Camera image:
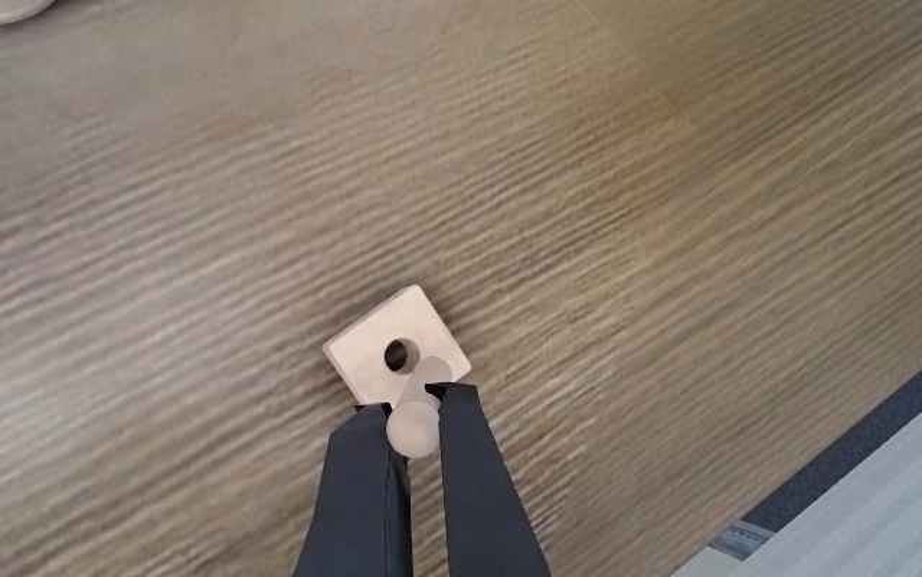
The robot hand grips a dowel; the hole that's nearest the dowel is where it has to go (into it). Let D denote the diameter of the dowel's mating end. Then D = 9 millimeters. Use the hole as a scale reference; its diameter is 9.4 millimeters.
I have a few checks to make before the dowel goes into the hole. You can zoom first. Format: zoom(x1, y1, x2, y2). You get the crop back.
zoom(340, 260, 560, 480)
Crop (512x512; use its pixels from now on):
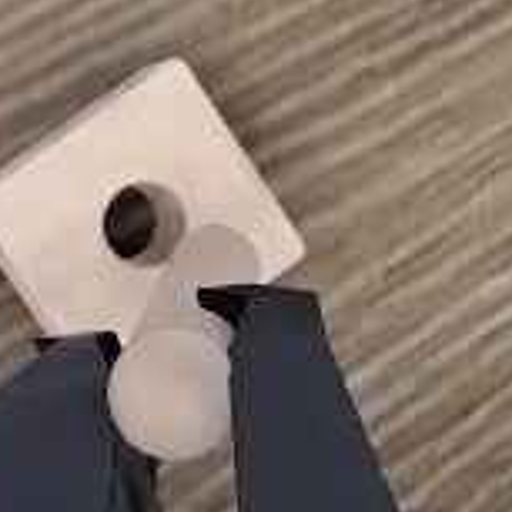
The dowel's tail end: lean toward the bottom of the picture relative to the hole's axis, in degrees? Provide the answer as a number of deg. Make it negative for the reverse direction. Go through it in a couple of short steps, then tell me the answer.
Leading end at (215, 269)
30 mm back along its center line: (190, 330)
If it were straight, that would be at (315, 287)
The difference has a component of 41.5 px toward the bottom of the picture
At about 12.71 px/mm, that's 41.5 / 12.71 = 3.3 mm
Its tail end leans asin(3.3 / 30) = 6° that way, so its leading end points toward the top of the picture
Answer: +6
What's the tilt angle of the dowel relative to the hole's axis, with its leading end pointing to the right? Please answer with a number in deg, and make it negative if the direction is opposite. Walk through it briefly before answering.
Leading end at (215, 269)
30 mm back along its center line: (190, 330)
If it were straight, that would be at (315, 287)
The difference has a component of 118.3 px to the left
At about 12.07 px/mm, that's 118.3 / 12.07 = 9.8 mm
Its tail end leans asin(9.8 / 30) = 19° that way, so its leading end points to the right
Answer: +19
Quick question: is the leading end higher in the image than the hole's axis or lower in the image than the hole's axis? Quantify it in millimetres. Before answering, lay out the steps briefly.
Leading end at (215, 269), hole at (145, 224)
Gap along the axis ≈ 32.0 mm
Pushed straight in, it lands at (141, 256)
Its miss has a component of 31.8 px toward the bottom of the picture
Scale that way ≈ 8.62 px/mm
Offset = 31.8 / 8.62 = 3.7 mm
Answer: 3.7 mm lower
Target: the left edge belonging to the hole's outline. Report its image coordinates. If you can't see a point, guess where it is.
(103, 224)
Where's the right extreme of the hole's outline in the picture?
(187, 224)
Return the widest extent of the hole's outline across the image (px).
86
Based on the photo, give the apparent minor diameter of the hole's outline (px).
83
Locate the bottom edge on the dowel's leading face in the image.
(215, 315)
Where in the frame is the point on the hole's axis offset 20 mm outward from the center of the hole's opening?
(188, 228)
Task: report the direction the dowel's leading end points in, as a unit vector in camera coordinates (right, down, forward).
[0.02, -0.03, 1.00]
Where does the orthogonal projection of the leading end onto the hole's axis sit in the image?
(219, 231)
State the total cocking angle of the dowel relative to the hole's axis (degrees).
20
